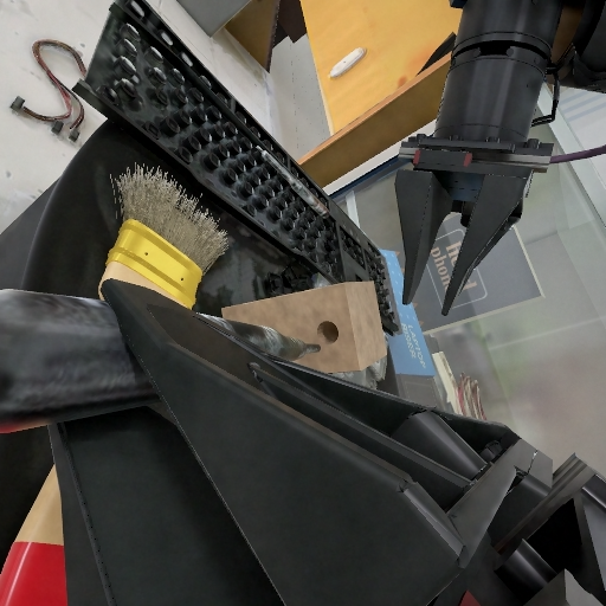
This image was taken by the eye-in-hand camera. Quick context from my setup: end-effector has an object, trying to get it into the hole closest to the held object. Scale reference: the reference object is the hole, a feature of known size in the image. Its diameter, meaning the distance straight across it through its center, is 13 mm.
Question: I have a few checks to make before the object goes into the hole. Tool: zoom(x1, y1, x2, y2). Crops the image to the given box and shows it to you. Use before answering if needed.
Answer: zoom(240, 280, 360, 400)
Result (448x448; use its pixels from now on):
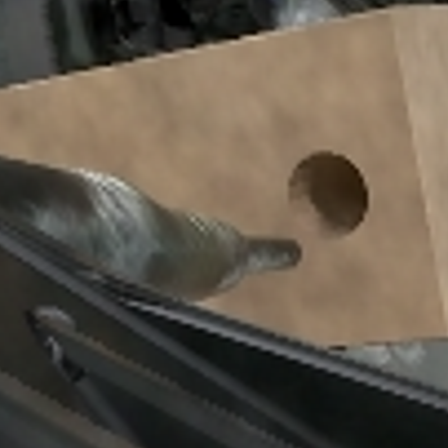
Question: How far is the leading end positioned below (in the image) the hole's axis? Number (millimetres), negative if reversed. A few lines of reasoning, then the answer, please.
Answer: Leading end at (286, 253), hole at (327, 196)
Gap along the axis ≈ 14.6 mm
Pushed straight in, it lands at (332, 236)
Its miss has a component of 40.1 px toward the bottom of the picture
Scale that way ≈ 6.96 px/mm
Offset = 40.1 / 6.96 = 5.8 mm
=> 5.8
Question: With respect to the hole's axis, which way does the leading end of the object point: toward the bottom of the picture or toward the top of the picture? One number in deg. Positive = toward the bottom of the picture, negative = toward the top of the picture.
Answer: 7
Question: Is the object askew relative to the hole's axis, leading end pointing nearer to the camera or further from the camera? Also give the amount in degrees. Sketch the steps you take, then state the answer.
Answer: Leading end at (286, 253)
30 mm back along its center line: (189, 257)
If it were straight, that would be at (171, 296)
The difference has a component of 27.1 px nearer to the camera
At about 7.17 px/mm, that's 27.1 / 7.17 = 3.8 mm
Its tail end leans asin(3.8 / 30) = 7° that way, so its leading end points further from the camera
=> further, 7 deg
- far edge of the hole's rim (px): (289, 209)
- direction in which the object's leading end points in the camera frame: [0.41, 0.09, 0.91]
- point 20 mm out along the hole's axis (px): (262, 216)
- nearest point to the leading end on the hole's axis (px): (281, 210)
